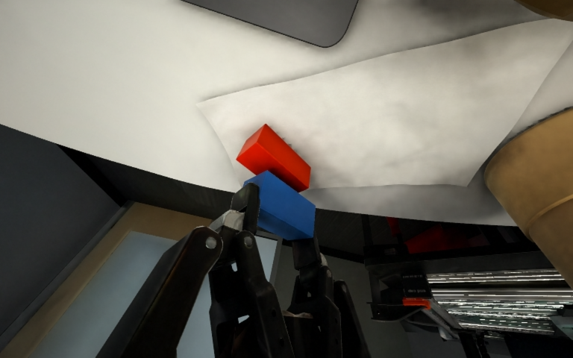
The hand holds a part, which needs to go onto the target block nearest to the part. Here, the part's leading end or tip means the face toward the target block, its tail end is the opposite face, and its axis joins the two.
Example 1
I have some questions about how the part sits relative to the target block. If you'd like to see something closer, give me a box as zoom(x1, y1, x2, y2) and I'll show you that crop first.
zoom(190, 130, 340, 280)
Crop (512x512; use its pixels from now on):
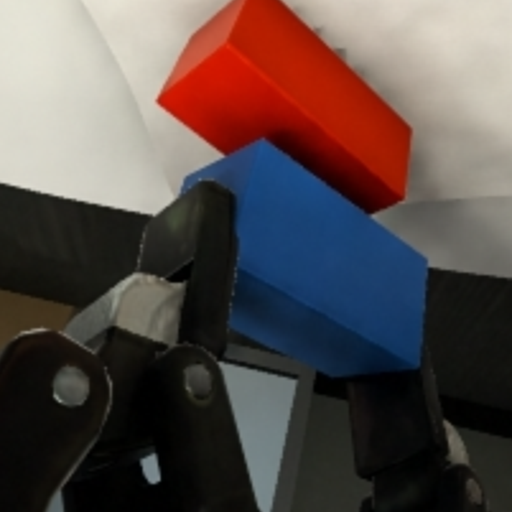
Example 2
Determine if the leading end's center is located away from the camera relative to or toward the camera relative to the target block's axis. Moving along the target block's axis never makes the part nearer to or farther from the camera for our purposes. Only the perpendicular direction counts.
away
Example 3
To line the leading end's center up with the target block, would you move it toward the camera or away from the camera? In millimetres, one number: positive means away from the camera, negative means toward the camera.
-11.2
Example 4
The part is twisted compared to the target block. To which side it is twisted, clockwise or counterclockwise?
Clockwise
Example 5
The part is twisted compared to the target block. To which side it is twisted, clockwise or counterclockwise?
Clockwise
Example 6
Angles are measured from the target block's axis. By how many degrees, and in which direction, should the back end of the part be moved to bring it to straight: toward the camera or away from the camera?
7°, toward the camera
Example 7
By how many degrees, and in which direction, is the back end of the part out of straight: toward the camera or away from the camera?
7°, away from the camera
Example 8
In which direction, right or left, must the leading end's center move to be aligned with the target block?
left
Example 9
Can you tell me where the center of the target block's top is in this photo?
x=284, y=154
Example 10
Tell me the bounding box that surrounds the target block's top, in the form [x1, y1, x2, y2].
[151, 41, 407, 236]
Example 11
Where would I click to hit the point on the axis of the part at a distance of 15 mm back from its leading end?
x=301, y=273
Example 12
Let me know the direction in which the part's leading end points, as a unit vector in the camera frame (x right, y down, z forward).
[0.16, -0.81, 0.57]
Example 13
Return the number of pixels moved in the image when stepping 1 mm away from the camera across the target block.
2.8
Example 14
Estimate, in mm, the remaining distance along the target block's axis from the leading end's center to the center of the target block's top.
8.1 mm
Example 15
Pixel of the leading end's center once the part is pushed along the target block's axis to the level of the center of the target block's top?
x=318, y=193
